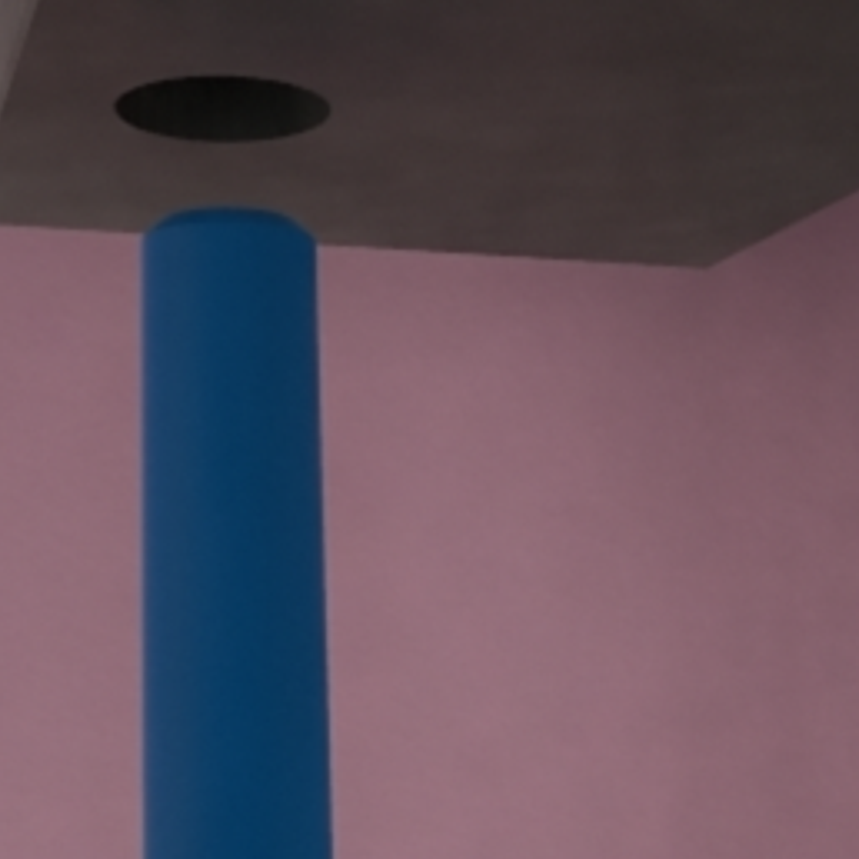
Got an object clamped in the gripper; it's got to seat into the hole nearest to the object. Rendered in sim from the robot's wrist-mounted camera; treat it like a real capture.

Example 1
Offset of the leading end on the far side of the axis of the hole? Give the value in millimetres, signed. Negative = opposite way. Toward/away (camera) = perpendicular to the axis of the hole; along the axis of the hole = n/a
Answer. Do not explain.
-1.5
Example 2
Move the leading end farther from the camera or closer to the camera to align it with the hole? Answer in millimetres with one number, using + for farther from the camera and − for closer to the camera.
+1.5
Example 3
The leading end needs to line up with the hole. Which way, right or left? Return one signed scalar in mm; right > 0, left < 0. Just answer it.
-0.2
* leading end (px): (228, 223)
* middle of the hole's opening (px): (222, 110)
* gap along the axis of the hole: 5.3 mm
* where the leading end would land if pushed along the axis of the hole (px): (226, 100)
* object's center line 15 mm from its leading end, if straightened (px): (231, 567)
